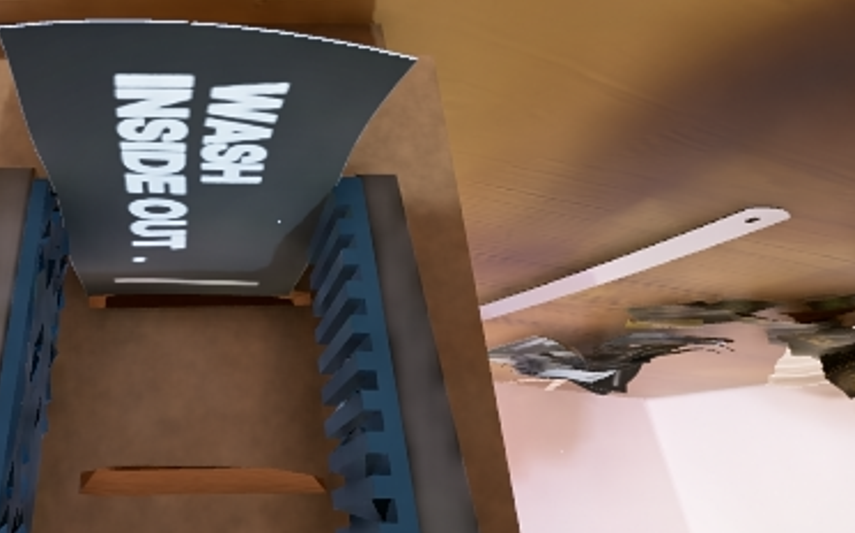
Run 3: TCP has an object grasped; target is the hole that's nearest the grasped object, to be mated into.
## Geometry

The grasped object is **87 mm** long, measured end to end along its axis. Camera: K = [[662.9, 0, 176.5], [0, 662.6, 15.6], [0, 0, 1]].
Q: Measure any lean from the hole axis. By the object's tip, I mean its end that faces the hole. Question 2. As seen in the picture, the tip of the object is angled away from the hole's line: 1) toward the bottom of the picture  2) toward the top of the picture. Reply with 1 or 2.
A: 1
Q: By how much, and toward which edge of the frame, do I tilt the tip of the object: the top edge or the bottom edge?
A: 12° toward the top edge
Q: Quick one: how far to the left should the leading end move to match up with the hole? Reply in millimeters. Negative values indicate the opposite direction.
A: -2.3
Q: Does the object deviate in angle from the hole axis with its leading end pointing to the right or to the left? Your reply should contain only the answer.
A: Left
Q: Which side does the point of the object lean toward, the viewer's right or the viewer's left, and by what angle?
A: The viewer's left, 2°
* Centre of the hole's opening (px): (199, 294)
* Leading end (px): (188, 294)
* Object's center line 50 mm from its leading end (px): (193, 190)
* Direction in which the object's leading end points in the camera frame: [0.00, 0.62, 0.79]
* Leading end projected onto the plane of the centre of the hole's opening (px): (188, 294)
